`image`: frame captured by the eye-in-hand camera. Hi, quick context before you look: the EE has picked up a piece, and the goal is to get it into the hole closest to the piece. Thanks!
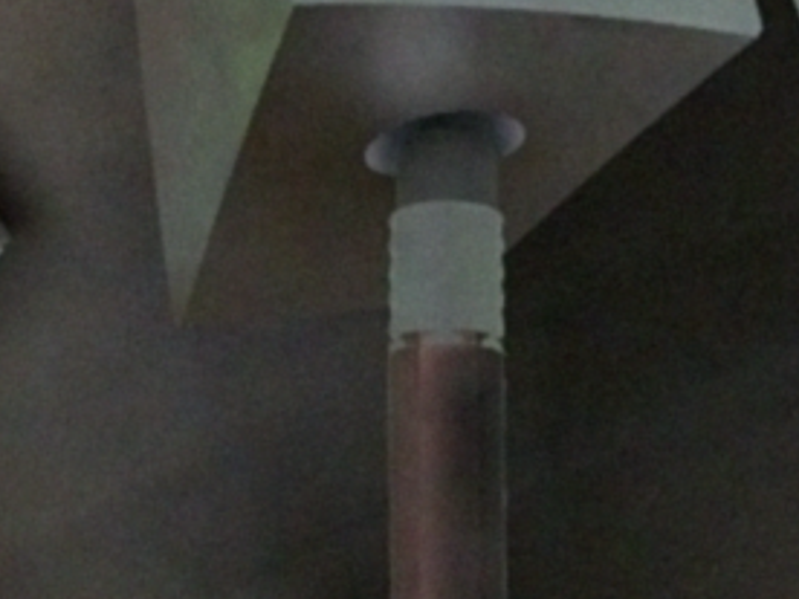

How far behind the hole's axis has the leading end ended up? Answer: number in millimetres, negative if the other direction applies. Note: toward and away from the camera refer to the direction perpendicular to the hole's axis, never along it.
-2.2
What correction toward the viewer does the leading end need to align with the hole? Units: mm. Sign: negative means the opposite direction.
-2.2
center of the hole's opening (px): (444, 145)
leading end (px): (446, 142)
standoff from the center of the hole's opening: 0.7 mm
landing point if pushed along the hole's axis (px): (444, 133)
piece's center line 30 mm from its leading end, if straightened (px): (518, 551)
